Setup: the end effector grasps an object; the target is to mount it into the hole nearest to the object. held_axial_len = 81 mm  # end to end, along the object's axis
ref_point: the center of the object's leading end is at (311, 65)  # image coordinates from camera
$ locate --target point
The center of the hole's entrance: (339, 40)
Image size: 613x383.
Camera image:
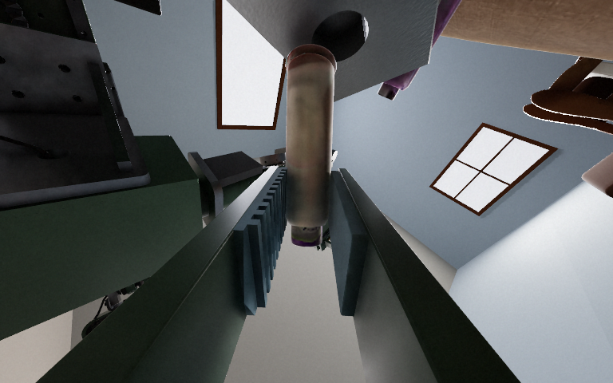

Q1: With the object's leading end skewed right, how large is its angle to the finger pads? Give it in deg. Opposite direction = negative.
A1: 0
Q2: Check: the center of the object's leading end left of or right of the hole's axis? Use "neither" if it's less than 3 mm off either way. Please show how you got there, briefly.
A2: Leading end at (311, 65), hole at (339, 40)
Gap along the axis ≈ 8.0 mm
Pushed straight in, it lands at (308, 48)
Its miss has a component of 31.3 px left
Scale that way ≈ 2.27 px/mm
Offset = 31.3 / 2.27 = 13.8 mm
Answer: Left
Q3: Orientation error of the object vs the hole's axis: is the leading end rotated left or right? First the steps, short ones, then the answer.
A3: Leading end at (311, 65)
50 mm back along its center line: (308, 173)
If it were straight, that would be at (325, 172)
The difference has a component of 16.8 px left
At about 2.19 px/mm, that's 16.8 / 2.19 = 7.7 mm
Its rear end leans asin(7.7 / 50) = 9° that way, so its leading end points right
Answer: Right
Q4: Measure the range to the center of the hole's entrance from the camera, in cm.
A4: 10.6 cm
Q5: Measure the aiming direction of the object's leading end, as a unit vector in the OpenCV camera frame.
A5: [0.03, -1.00, 0.02]
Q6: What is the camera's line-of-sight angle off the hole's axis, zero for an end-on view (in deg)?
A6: 50°
